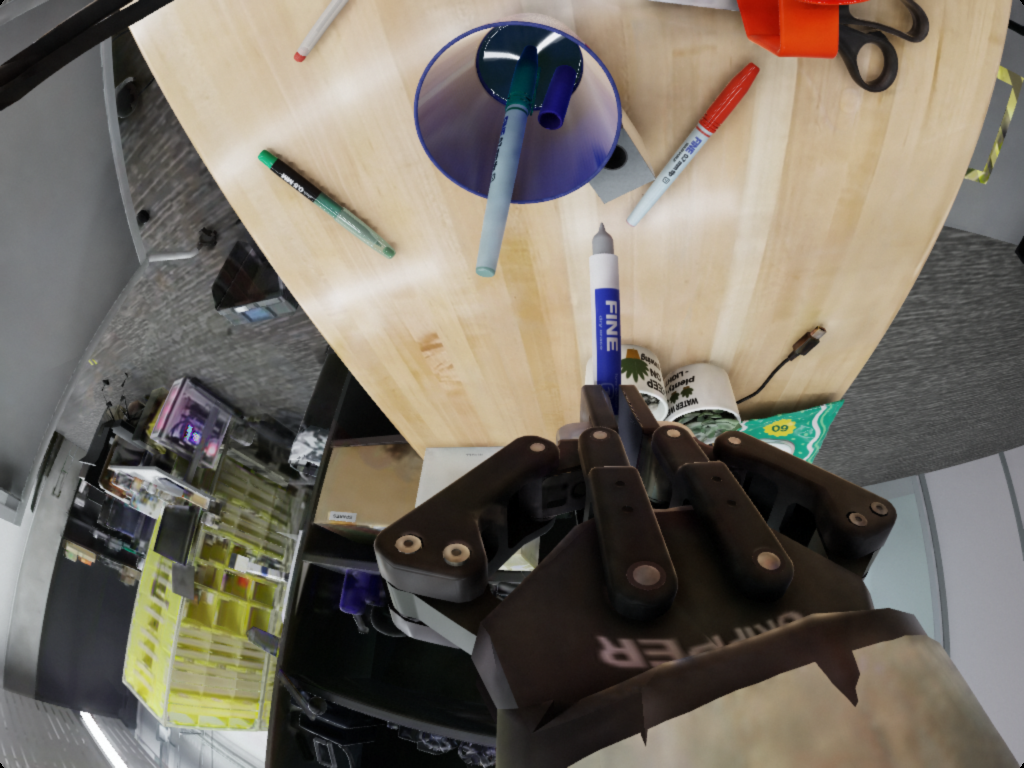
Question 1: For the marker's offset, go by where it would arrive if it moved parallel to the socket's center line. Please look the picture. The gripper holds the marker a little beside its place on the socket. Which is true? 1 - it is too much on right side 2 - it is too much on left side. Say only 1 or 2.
2
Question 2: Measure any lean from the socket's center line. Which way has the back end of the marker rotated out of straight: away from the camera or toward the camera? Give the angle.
Away from the camera, 33°
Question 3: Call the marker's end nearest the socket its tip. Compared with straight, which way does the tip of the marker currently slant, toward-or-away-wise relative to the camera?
Toward the camera
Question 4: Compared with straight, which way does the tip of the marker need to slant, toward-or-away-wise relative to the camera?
Away from the camera
